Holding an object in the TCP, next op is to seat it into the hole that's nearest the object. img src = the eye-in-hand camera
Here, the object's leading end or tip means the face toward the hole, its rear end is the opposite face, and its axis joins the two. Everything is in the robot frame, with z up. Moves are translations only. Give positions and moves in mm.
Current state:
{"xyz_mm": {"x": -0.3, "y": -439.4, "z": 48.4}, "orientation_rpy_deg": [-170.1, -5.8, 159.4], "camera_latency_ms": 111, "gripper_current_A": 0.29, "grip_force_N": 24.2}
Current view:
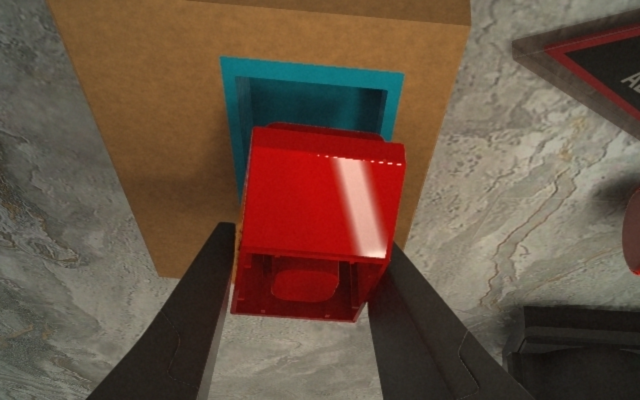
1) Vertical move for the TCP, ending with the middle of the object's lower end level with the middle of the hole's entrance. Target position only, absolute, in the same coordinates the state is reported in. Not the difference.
{"x": -0.3, "y": -439.4, "z": 38.7}
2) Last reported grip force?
24.2 N
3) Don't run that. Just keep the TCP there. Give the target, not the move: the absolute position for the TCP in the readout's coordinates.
{"x": -0.3, "y": -439.4, "z": 48.4}
